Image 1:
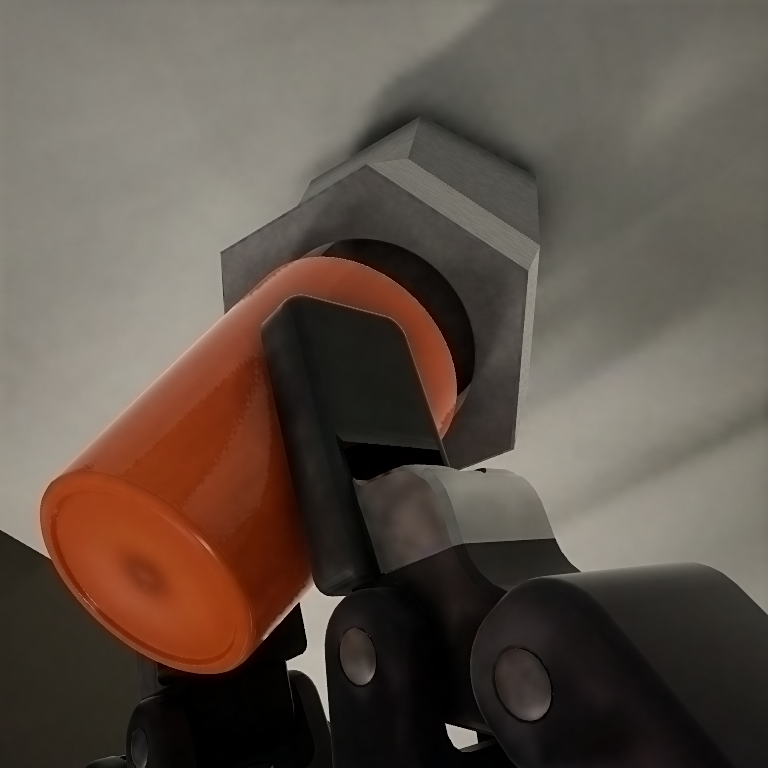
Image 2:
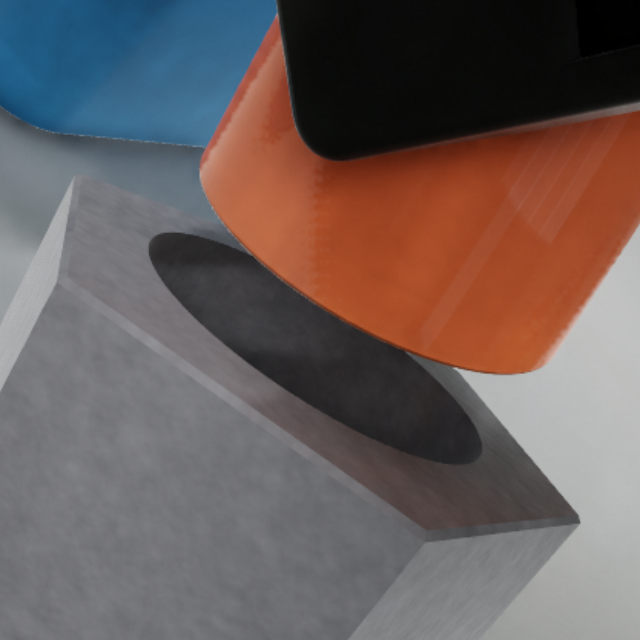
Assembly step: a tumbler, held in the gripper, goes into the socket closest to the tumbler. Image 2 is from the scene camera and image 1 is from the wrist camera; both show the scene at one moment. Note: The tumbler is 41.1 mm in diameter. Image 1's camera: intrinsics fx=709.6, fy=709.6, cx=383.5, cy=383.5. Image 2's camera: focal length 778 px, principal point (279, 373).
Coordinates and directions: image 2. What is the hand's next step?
Swing the tumbler's back end 3° right and 14° away from the camera, pivoting on its leading end. Then slide it straight in.
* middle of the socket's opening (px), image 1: (364, 350)
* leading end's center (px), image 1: (344, 369)
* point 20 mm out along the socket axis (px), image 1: (329, 384)
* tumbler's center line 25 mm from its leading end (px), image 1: (267, 449)
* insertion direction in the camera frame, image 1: [0.26, -0.32, 0.91]
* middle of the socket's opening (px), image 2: (321, 338)
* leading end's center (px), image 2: (383, 244)
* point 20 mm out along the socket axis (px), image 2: (427, 178)
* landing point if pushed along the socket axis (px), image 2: (321, 338)
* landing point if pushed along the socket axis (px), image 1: (364, 350)
